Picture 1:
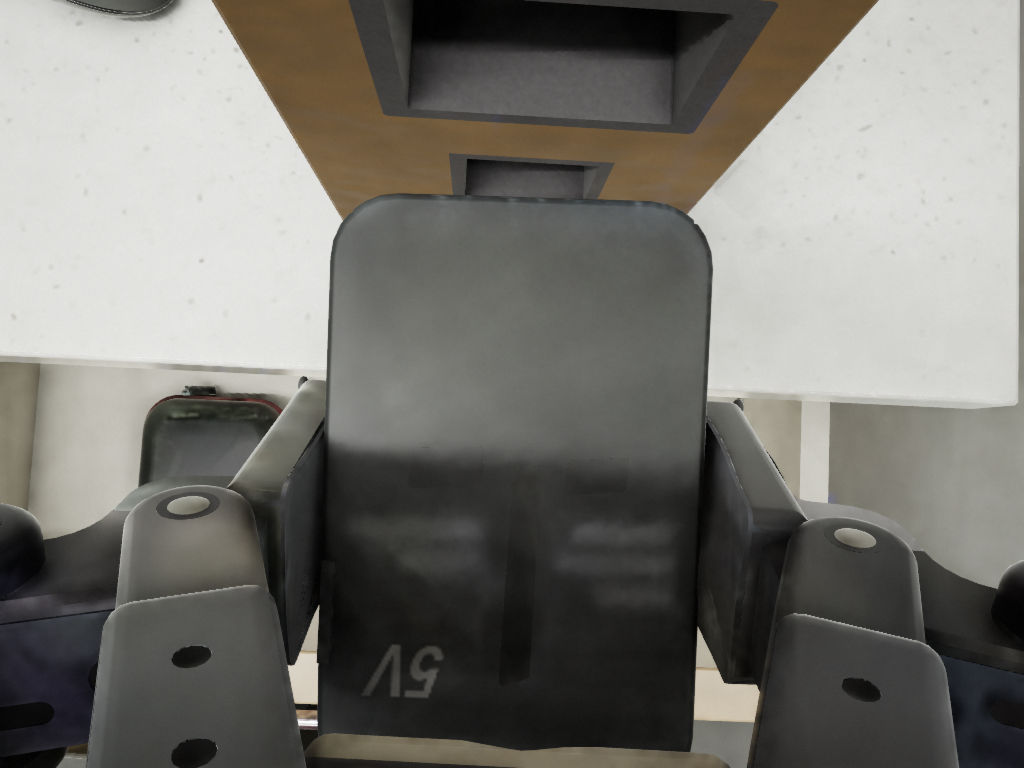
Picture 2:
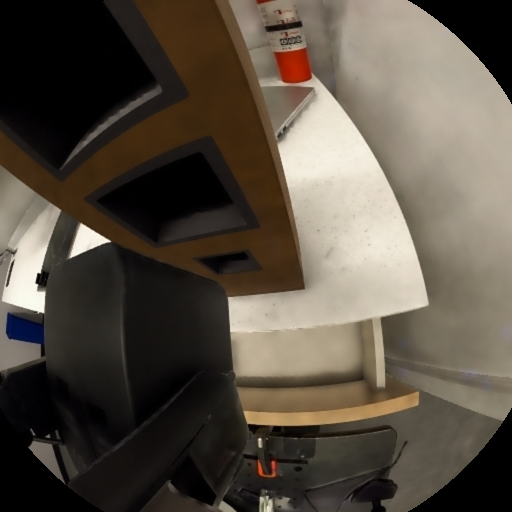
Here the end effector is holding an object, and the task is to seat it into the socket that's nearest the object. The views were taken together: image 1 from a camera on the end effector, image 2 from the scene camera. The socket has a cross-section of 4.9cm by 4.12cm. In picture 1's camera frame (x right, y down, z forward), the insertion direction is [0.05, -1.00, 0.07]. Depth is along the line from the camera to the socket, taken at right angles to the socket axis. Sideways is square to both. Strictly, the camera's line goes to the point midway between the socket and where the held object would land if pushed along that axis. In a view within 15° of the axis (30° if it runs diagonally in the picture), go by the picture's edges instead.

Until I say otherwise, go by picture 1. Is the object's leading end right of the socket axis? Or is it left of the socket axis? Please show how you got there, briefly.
Leading end at (524, 218), socket at (548, 68)
Gap along the axis ≈ 27.5 mm
Pushed straight in, it lands at (532, 36)
Its miss has a component of 17.4 px left
Scale that way ≈ 6.48 px/mm
Offset = 17.4 / 6.48 = 2.7 mm
Answer: left
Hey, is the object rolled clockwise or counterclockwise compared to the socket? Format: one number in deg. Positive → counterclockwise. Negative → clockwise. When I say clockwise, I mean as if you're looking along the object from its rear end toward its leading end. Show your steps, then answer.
Across its leading end, its midline runs from (387, 212) to (661, 224)
Matched to the socket, that would run from (386, 212) to (660, 224)
So it's rolled about 1° counterclockwise
Answer: +1
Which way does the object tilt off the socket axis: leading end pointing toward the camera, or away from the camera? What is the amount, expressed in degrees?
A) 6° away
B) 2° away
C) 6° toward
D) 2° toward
C
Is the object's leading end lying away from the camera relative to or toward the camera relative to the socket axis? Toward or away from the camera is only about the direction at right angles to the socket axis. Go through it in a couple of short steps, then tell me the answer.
Picture 1: leading end at (524, 218), socket at (548, 68)
Picture 2: leading end at (131, 271), socket at (170, 211)
Let g be the gap along the axis, d the offset away from picture 1's camera, and s the offset to the right in picture 1
s ≈ -2.7 mm
In picture 1 it looks 20.8 mm out along the axis: 0.91 g + 0.41 d = 20.8
In picture 2 it looks -9.3 mm across the axis (right is positive): 0.72 d + 0.7 s = -9.3
Solving: g = 27.5 mm, d = -10.3 mm
Answer: toward
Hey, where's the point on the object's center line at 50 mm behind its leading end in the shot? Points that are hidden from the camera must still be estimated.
(511, 558)
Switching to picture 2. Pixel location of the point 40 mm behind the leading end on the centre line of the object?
(137, 403)
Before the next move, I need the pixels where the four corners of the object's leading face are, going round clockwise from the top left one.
(51, 264), (117, 234), (218, 276), (137, 286)
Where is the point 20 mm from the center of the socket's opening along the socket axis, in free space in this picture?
(162, 259)
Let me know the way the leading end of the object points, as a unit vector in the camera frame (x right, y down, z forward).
[-0.08, -0.95, 0.30]
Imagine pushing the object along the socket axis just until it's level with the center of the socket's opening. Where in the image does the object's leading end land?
(148, 198)
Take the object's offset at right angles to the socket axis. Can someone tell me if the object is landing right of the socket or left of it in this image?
It's landing left of it.
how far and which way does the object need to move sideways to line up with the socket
9.7 mm right
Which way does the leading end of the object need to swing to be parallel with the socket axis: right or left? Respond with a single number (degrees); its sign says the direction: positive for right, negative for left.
+5
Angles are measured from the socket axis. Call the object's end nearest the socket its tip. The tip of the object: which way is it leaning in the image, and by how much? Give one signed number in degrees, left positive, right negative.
5°
